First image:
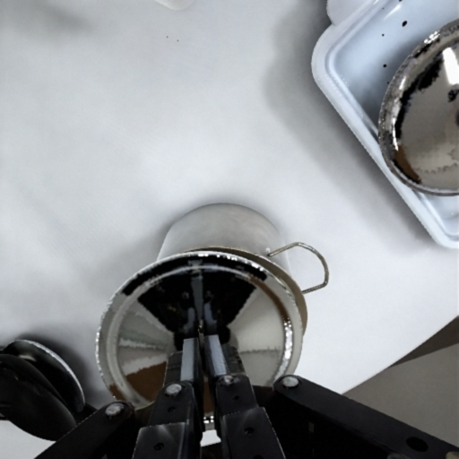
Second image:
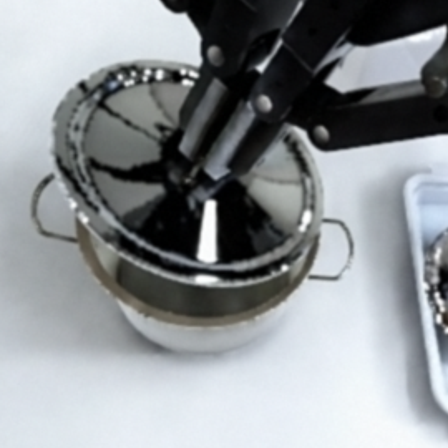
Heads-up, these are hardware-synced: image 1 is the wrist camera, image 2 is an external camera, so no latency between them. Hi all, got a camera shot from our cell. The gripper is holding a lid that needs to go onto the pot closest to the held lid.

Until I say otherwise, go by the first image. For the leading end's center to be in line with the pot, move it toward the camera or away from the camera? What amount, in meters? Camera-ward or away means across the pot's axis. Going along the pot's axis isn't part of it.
Away, 0.0051 m

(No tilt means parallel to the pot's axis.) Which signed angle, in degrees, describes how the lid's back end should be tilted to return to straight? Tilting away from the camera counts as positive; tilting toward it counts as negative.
+13°

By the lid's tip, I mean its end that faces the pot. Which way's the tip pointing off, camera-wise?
Away from the camera.

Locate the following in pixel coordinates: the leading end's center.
[202, 346]

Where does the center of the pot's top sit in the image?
[219, 321]

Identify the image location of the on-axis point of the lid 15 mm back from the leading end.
[204, 366]

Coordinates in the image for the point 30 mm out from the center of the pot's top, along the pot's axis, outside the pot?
[215, 365]

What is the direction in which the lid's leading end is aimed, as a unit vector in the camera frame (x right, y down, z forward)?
[-0.12, -0.28, 0.95]

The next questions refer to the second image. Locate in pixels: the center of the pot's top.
[208, 218]

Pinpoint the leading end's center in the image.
[206, 169]

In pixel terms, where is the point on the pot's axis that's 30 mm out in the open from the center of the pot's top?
[208, 180]

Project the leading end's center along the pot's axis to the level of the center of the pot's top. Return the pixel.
[206, 200]

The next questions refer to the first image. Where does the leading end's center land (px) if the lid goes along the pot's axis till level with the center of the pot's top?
[207, 313]

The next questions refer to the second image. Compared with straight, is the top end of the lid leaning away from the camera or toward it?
Away

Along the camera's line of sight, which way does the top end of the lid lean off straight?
Away from the camera
